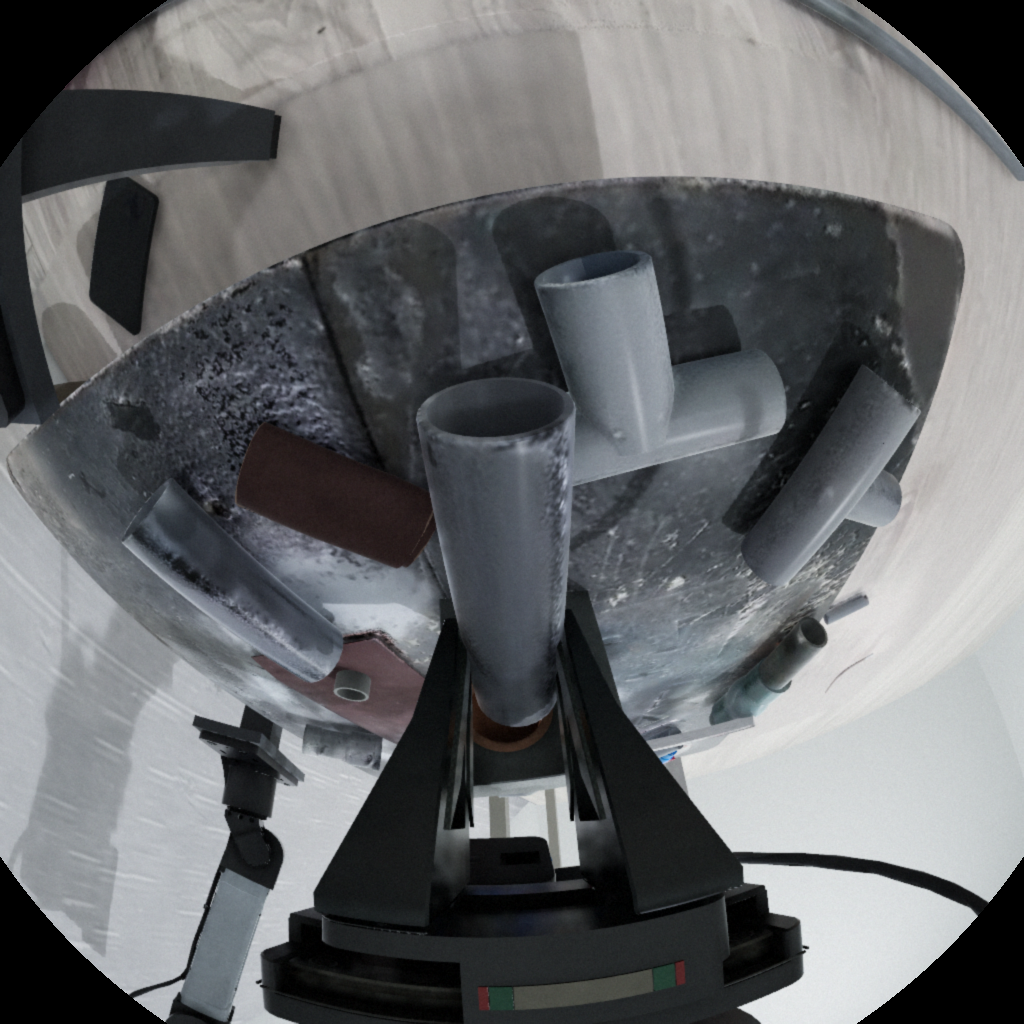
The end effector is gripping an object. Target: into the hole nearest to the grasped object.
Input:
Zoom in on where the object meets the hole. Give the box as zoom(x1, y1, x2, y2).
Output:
zoom(400, 400, 840, 840)
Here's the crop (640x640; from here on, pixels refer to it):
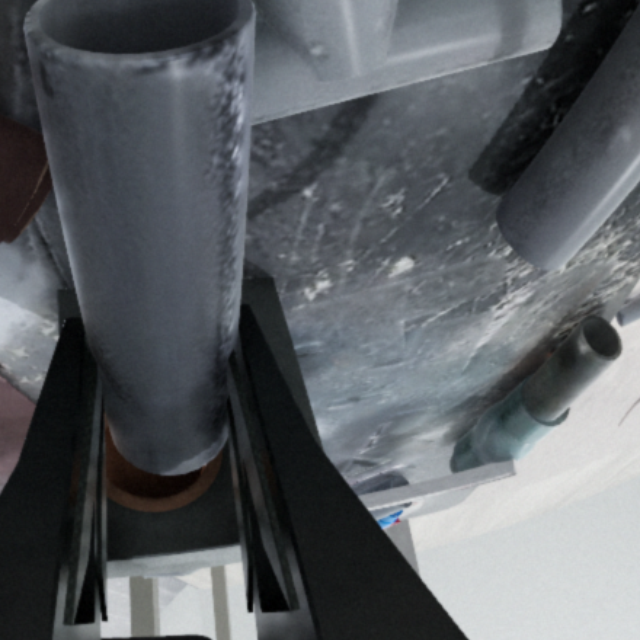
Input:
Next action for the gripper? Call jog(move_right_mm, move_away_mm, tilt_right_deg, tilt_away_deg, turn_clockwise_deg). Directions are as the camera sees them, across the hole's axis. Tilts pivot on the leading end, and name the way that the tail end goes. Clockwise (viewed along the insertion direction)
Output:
jog(-2.7, -0.4, 9, -3, 0)
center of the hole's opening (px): [152, 444]
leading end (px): [169, 422]
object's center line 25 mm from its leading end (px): [165, 362]
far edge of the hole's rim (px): [165, 395]
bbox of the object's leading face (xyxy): [109, 372, 229, 476]
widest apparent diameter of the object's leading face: 120 px
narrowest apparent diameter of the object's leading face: 103 px
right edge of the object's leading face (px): [229, 431]
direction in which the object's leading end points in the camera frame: [0.04, 0.78, 0.62]
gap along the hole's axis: 15.4 mm
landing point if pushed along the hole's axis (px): [163, 445]
